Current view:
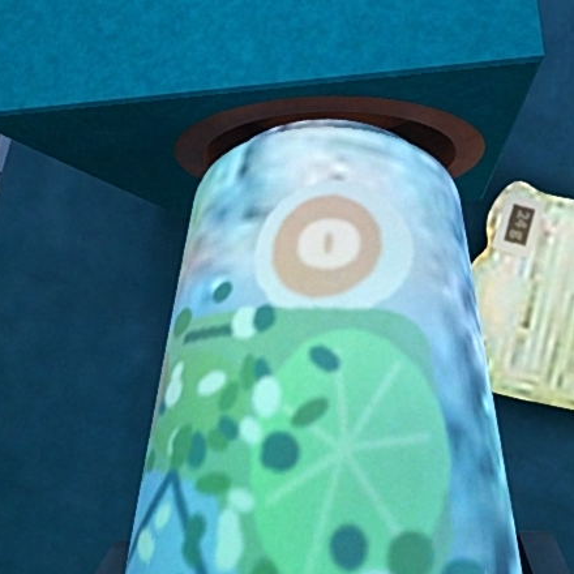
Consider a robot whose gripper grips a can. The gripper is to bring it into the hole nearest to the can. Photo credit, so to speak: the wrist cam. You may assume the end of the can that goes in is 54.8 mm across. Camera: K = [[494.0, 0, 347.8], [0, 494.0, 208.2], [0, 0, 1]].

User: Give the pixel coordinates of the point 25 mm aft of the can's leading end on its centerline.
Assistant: [328, 291]
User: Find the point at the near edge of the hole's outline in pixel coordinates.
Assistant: [330, 111]
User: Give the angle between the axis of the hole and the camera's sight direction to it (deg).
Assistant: 71
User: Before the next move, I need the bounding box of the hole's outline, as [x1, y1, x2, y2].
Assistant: [204, 111, 456, 196]
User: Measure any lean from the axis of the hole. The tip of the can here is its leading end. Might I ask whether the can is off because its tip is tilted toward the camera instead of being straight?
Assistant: No
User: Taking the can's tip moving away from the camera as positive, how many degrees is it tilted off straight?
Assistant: 19°
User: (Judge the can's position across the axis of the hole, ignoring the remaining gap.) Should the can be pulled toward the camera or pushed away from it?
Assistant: pushed
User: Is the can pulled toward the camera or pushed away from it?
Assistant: pulled
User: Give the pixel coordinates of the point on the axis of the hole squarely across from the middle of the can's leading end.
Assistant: [332, 199]
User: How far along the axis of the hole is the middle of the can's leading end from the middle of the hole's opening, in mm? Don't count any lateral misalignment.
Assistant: 9.1 mm
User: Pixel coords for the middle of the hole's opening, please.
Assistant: [331, 163]
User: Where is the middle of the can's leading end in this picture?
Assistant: [328, 186]
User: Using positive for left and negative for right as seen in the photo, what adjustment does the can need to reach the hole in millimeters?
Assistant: -0.7 mm
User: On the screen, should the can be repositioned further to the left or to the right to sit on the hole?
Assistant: It should be repositioned further to the right.
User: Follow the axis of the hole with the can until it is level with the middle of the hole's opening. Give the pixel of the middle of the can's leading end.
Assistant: [328, 147]
